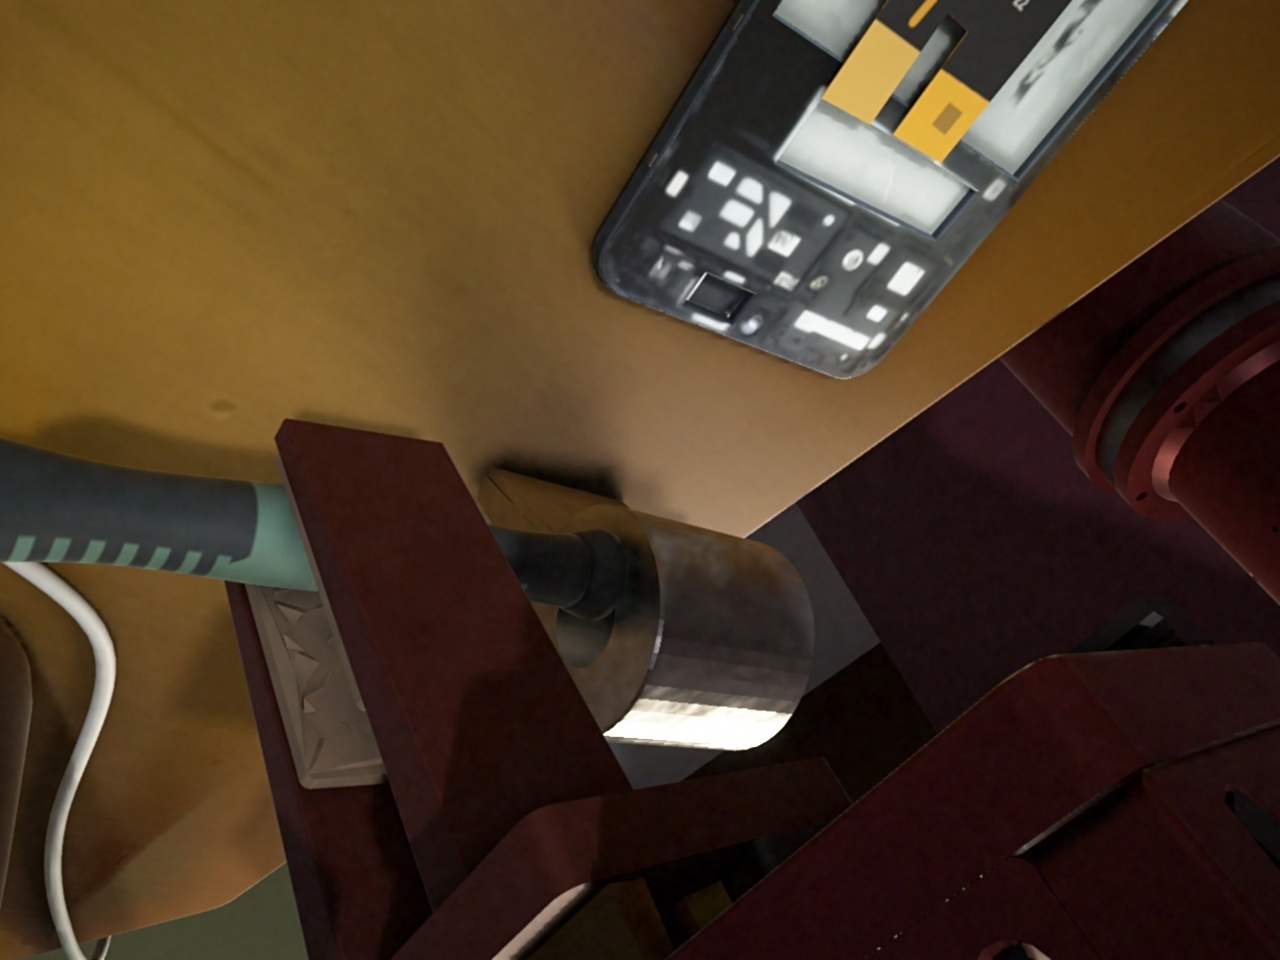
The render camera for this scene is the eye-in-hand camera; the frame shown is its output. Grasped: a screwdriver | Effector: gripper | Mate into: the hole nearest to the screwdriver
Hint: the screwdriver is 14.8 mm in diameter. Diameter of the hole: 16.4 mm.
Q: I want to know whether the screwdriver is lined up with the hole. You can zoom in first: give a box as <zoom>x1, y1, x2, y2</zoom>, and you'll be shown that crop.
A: <zoom>370, 430, 730, 790</zoom>
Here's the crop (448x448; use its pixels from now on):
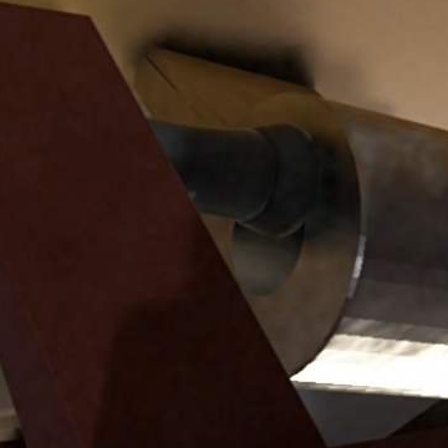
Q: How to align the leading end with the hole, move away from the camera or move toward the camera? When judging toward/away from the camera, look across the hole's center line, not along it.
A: Away
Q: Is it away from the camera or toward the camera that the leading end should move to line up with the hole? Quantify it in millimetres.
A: Away, 4.1 mm
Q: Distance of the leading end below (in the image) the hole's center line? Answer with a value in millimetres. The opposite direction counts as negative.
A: -7.6
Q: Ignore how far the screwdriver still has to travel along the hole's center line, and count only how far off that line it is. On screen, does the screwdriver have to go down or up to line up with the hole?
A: Down
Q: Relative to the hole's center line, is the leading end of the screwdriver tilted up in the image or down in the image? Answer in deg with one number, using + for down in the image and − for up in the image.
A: -3
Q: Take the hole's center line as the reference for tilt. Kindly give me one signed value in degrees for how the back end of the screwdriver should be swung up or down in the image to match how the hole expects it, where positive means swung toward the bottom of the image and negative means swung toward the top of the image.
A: -3°
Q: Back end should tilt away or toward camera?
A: away
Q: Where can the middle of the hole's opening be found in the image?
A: (266, 234)
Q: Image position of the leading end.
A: (294, 181)
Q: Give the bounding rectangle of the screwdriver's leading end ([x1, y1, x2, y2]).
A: [262, 130, 329, 232]
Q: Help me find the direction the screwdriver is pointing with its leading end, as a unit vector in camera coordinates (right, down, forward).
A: [0.73, 0.16, 0.66]
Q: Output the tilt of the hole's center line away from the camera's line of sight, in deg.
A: 54 deg
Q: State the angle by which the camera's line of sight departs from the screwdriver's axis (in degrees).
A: 50 deg
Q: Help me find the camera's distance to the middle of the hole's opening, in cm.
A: 16.1 cm
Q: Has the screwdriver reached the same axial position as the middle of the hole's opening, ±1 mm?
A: Yes
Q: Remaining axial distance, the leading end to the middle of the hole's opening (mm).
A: 0.0 mm
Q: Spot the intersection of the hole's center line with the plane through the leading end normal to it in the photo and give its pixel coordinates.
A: (266, 234)
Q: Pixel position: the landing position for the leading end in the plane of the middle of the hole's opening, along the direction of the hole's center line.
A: (295, 181)
